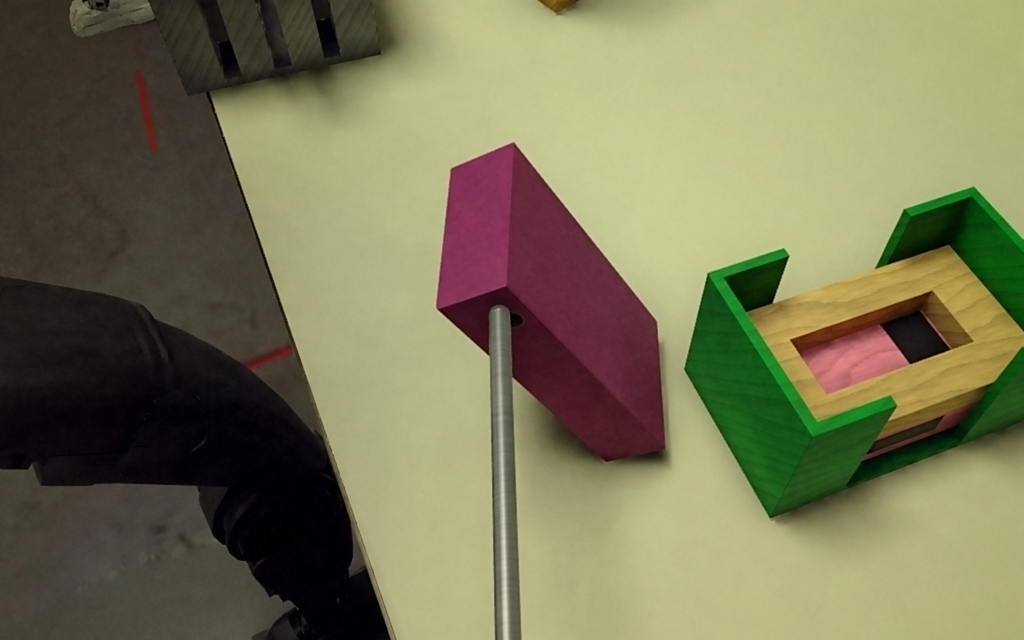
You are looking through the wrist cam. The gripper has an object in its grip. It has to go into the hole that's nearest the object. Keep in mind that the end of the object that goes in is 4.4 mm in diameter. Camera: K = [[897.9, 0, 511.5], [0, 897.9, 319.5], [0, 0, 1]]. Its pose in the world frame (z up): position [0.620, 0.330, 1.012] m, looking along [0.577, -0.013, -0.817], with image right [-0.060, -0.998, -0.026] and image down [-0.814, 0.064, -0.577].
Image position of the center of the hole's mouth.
[511, 320]
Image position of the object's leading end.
[499, 307]
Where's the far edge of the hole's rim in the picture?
[510, 327]
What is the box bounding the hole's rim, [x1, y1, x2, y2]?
[499, 313, 523, 327]
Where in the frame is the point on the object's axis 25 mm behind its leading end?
[502, 409]
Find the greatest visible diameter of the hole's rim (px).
24
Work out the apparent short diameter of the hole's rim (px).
14
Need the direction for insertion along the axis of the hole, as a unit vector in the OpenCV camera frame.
[0.04, -0.82, 0.58]
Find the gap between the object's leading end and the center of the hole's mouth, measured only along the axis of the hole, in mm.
1.5
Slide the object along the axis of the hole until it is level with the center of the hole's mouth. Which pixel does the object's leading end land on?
[499, 301]
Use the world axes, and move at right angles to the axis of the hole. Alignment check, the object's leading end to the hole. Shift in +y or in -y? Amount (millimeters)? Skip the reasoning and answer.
2.3 mm -y
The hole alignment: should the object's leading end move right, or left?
right
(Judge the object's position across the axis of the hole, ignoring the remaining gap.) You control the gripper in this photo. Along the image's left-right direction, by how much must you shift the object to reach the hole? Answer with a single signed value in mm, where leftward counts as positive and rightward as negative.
-2.7 mm
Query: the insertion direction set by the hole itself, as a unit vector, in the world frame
[1.00, -0.10, 0.00]
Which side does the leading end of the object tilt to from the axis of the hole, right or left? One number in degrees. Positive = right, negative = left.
-4
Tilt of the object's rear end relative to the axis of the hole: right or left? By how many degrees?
4° right
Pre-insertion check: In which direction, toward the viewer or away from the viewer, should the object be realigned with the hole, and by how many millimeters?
Away from the viewer, 6.7 mm
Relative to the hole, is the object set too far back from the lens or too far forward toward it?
Too far forward toward the lens, 6.7 mm.
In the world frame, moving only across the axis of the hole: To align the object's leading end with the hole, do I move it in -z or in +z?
-z
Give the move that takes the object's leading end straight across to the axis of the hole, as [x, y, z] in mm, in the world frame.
[-0.2, -2.3, -6.9]
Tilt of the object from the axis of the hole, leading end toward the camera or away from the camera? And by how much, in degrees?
2° away
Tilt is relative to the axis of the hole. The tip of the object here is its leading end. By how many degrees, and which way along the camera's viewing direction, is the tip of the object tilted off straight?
2° away from the camera
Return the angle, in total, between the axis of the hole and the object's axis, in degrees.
4
